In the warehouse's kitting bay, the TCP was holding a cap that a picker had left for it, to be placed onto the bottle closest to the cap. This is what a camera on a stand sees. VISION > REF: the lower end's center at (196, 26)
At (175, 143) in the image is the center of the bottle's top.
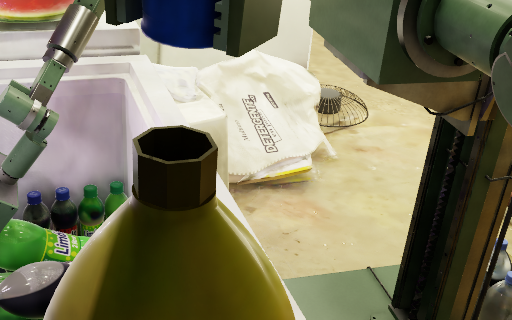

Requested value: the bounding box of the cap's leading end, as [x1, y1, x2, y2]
[140, 6, 250, 49]
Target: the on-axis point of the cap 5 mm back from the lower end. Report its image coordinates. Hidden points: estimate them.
(196, 9)
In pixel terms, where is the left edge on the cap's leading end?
(140, 25)
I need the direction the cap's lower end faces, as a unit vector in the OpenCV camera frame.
[-0.04, 0.82, 0.57]
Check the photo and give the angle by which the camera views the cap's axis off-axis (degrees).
68°
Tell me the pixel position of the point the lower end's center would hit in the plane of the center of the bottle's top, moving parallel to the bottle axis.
(193, 125)
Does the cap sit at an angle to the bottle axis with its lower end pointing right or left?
Right
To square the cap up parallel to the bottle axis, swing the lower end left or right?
Left
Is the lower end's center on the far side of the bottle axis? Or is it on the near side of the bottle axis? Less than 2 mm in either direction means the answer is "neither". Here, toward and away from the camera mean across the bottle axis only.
Far side
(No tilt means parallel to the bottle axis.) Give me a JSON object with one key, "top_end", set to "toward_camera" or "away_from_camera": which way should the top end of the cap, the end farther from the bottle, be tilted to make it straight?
{"top_end": "away_from_camera"}
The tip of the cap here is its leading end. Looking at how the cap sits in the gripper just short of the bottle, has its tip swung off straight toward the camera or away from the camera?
Its tip has swung 6° away from the camera.
